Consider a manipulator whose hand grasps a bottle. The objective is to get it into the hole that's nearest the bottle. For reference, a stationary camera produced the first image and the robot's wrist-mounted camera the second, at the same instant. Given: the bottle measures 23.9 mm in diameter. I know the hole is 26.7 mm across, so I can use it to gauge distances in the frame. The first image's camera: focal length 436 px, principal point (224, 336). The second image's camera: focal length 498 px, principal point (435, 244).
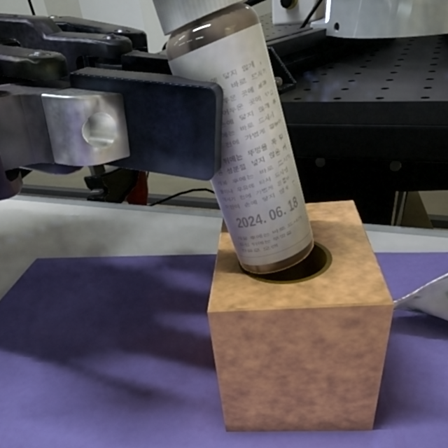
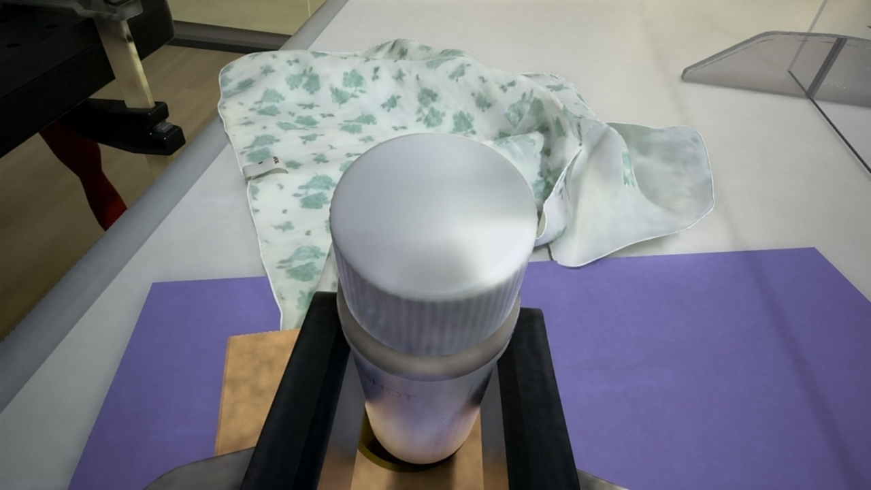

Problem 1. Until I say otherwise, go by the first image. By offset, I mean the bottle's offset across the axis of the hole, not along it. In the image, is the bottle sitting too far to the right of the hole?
No
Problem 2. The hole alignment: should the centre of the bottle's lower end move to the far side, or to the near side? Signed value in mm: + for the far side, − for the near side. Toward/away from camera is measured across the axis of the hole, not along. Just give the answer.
2.5
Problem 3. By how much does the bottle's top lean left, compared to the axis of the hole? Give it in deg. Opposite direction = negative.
14
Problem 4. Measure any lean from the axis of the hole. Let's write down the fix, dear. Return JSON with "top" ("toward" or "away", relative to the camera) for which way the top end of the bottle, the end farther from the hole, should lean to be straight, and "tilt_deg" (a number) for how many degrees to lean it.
{"top": "toward", "tilt_deg": 4}
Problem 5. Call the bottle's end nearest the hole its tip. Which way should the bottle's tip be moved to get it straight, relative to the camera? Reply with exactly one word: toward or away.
away
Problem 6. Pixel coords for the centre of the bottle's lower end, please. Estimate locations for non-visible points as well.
(277, 256)
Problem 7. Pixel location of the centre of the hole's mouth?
(284, 258)
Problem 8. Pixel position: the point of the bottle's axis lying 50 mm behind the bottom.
(225, 83)
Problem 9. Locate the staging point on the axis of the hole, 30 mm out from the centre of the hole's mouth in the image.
(283, 164)
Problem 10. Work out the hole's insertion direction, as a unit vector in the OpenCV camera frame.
[0.10, 0.77, 0.63]
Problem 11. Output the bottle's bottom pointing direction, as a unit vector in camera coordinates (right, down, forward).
[0.33, 0.78, 0.53]
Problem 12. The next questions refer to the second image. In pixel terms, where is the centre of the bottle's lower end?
(421, 410)
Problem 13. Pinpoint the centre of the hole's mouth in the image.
(409, 408)
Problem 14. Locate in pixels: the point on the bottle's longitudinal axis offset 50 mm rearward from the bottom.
(427, 320)
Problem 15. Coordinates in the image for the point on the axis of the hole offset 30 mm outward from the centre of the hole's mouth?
(413, 330)
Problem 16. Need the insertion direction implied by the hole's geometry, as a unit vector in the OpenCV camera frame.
[-0.06, 0.73, 0.68]
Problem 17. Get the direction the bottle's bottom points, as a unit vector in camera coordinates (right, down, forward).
[-0.04, 0.54, 0.84]
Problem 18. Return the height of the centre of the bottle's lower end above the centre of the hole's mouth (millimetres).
2.5 mm
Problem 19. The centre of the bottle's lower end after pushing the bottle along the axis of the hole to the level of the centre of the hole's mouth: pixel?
(421, 415)
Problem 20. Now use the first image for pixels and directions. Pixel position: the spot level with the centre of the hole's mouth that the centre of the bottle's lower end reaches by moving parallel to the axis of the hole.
(277, 263)
